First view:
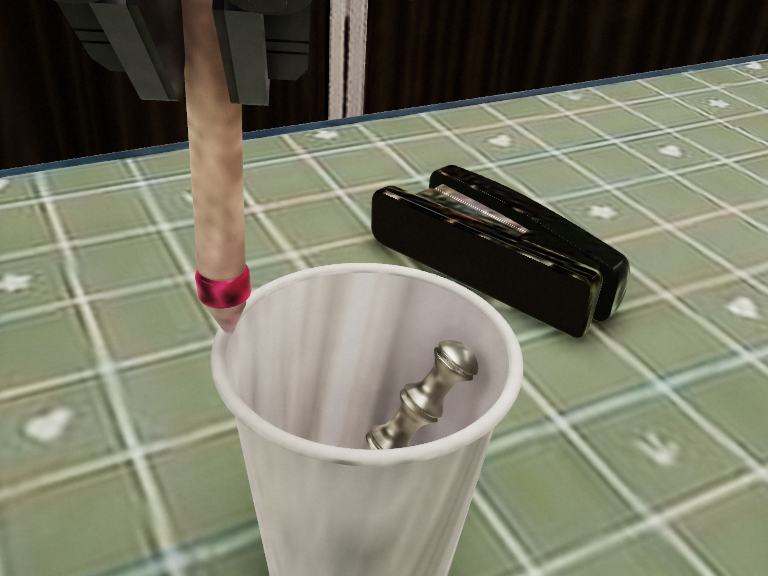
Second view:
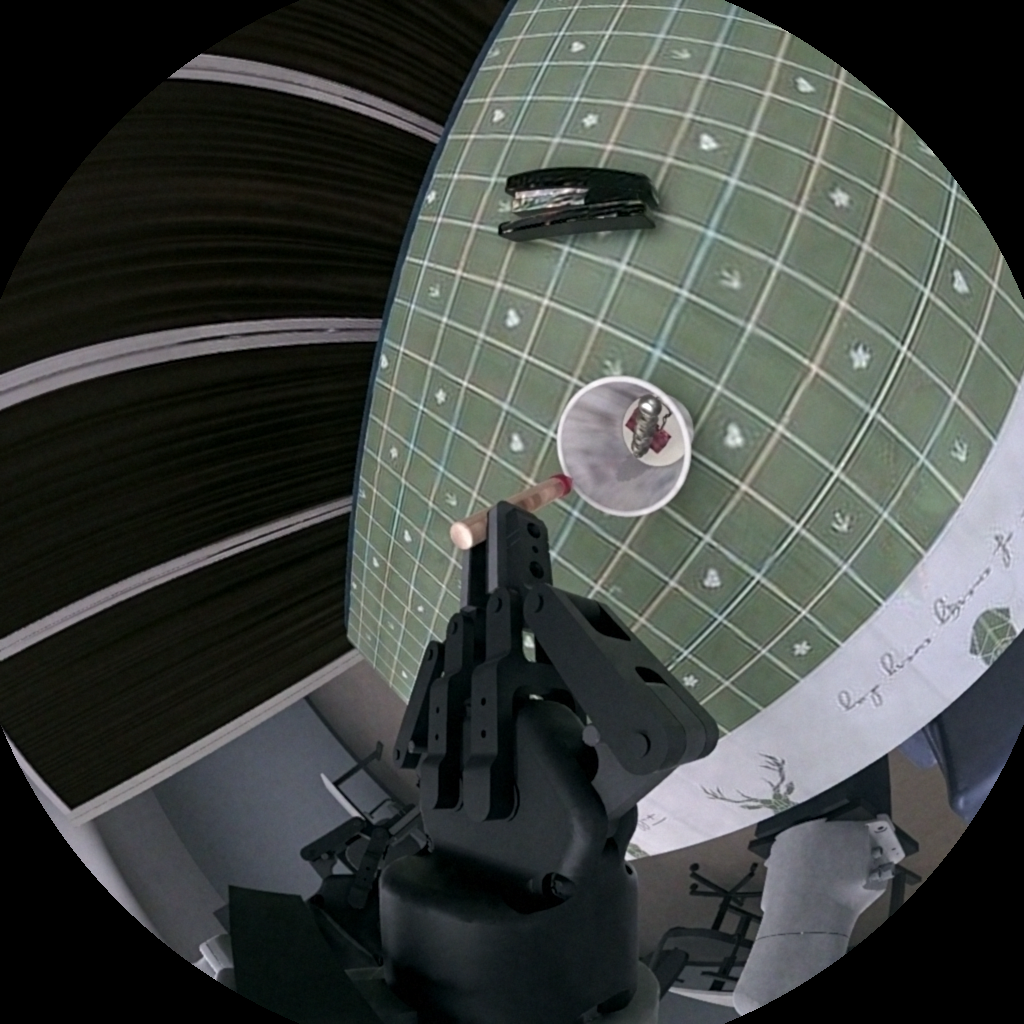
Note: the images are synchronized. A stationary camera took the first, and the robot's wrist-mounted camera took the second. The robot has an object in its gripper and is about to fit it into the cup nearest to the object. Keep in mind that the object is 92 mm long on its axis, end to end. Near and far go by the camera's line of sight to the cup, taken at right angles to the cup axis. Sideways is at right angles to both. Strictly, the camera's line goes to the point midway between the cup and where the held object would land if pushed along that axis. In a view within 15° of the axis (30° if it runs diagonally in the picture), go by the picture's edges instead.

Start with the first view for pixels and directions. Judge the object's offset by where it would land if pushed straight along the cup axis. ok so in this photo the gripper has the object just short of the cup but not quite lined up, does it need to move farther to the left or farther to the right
farther to the right

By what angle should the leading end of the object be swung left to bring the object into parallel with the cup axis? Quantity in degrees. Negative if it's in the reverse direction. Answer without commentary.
-1

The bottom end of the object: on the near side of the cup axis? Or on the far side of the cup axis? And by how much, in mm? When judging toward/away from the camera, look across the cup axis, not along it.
3 mm to the far side

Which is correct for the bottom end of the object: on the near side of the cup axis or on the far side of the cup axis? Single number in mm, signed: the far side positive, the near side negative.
3
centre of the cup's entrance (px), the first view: (368,343)
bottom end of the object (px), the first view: (229,335)
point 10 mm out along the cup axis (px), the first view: (370,309)
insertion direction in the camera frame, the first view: [-0.05, 0.83, 0.56]
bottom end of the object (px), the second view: (572,479)
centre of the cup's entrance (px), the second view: (619,448)
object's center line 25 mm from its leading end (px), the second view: (550,490)
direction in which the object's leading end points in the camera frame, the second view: [0.57, -0.29, 0.77]
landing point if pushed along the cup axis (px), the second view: (572,478)
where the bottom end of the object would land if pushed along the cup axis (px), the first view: (229,338)

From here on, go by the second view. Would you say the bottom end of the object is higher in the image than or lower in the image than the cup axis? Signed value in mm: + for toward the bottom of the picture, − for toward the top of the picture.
3

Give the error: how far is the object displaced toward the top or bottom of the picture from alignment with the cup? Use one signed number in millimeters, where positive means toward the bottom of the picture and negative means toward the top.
+3 mm

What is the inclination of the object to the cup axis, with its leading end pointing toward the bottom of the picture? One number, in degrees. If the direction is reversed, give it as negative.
0
